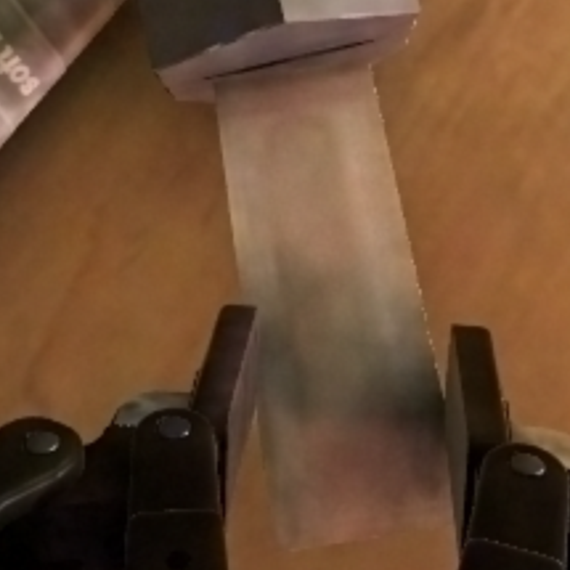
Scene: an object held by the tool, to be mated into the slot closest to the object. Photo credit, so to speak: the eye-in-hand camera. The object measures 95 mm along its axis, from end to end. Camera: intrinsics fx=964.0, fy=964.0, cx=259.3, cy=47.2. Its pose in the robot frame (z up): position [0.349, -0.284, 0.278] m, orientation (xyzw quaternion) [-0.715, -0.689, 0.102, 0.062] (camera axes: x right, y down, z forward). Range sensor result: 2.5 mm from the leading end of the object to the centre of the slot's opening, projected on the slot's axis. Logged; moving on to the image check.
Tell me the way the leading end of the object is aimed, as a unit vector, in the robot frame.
[-0.96, -0.13, -0.25]
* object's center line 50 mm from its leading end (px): [328, 288]
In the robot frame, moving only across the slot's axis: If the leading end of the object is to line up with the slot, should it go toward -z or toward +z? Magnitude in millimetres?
Unclear from this view: somewhere between 7.0 mm -z and 5.0 mm +z. A closer look or another angle would help.
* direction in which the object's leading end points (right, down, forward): [-0.14, -0.87, 0.47]
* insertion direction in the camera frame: [-0.21, -0.95, 0.24]
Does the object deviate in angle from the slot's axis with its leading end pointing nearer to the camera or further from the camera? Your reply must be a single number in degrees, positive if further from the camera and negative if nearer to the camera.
15
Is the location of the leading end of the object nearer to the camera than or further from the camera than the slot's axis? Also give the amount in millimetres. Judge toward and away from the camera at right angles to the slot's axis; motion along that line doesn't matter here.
Can't tell exactly from this view: somewhere between 3.0 mm nearer and 9.0 mm further. I'd look again from closer, or from another side.
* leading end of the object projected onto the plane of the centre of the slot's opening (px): [288, 59]
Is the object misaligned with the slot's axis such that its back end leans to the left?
yes
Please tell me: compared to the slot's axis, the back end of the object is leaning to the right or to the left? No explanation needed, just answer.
left
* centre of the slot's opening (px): [288, 59]
